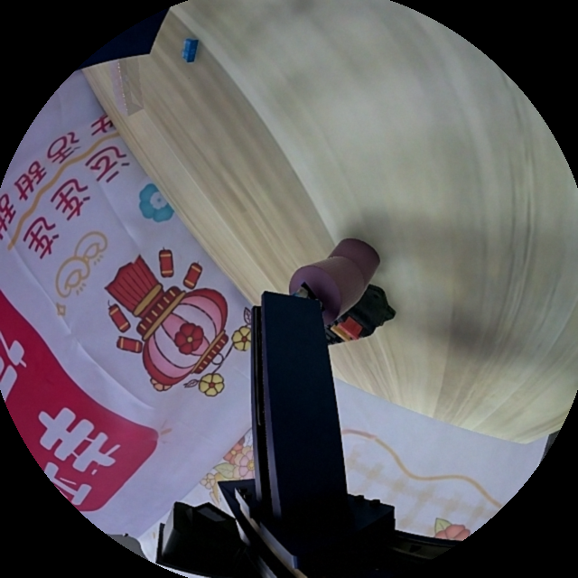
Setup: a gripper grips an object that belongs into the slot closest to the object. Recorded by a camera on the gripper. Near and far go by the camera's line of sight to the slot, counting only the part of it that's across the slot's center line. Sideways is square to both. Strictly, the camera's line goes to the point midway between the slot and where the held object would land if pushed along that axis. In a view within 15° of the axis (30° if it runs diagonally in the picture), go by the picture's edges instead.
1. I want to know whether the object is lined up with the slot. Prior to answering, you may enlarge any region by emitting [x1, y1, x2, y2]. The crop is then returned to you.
[260, 240, 360, 340]
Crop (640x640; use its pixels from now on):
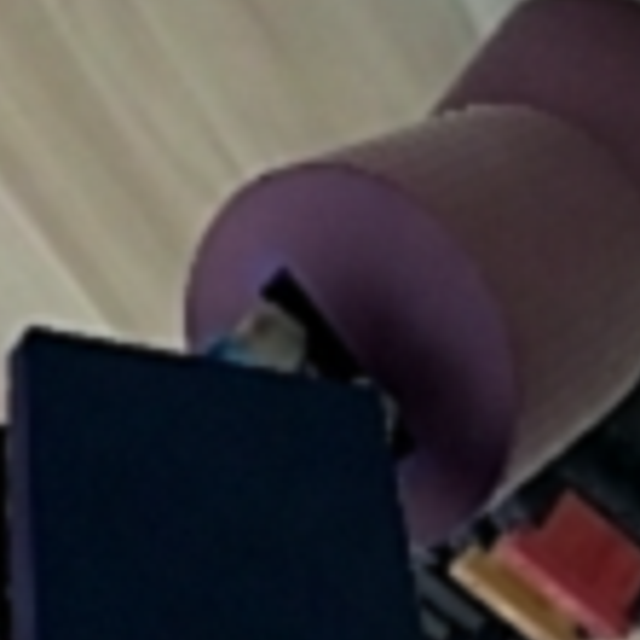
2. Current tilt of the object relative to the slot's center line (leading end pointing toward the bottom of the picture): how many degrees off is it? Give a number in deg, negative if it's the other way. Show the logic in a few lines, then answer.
Leading end at [332, 354]
10 mm back along its center line: [281, 438]
If it were straight, that would be at [255, 394]
The difference has a component of 51.0 px toward the bottom of the picture
At about 13.57 px/mm, that's 51.0 / 13.57 = 3.8 mm
Its rear end leans asin(3.8 / 10) = 22° that way, so its leading end points toward the top of the picture
=> -22
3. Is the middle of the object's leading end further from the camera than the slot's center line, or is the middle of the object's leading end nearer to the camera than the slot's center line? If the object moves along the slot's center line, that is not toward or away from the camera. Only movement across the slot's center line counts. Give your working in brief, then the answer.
Leading end at [332, 354], slot at [336, 367]
Gap along the axis ≈ 2.4 mm
Pushed straight in, it lands at [350, 345]
Its miss has a component of 22.2 px nearer to the camera
Scale that way ≈ 9.49 px/mm
Offset = 22.2 / 9.49 = 2.3 mm
=> Nearer
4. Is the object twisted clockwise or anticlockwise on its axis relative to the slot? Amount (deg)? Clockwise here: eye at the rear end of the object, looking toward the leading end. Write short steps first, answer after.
Across its leading end, its midline runs from [265, 299] to [399, 408]
Matched to the slot, that would run from [265, 298] to [399, 408]
So it's rolled about 0°
=> 0 degrees
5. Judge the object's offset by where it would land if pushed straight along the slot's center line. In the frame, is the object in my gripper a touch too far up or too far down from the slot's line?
up
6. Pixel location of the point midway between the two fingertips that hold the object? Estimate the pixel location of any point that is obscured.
[161, 429]
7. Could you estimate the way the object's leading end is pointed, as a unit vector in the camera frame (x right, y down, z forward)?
[0.46, -0.61, 0.65]
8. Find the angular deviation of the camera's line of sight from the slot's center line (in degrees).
40 degrees
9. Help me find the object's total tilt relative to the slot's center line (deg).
22 degrees
